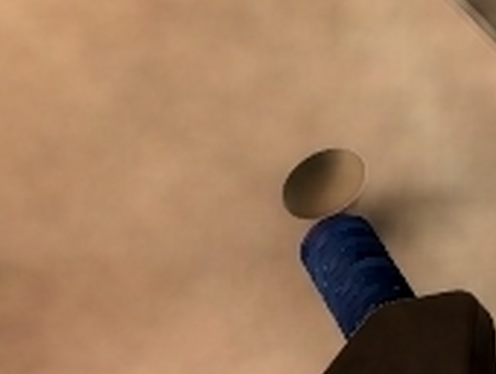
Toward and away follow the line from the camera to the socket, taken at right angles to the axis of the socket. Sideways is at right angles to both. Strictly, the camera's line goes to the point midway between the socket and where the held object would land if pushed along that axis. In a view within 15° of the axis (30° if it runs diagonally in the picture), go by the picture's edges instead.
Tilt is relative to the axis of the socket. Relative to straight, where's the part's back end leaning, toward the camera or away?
It's leaning toward the camera.
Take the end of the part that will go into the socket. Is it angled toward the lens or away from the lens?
Away from the lens
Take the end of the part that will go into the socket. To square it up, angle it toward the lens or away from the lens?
Toward the lens
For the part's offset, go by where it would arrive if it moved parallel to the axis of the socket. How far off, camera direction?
6 mm too far from the camera.
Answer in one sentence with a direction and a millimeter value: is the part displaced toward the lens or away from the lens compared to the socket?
It is displaced 6 mm away from the lens.
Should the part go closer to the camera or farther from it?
Closer
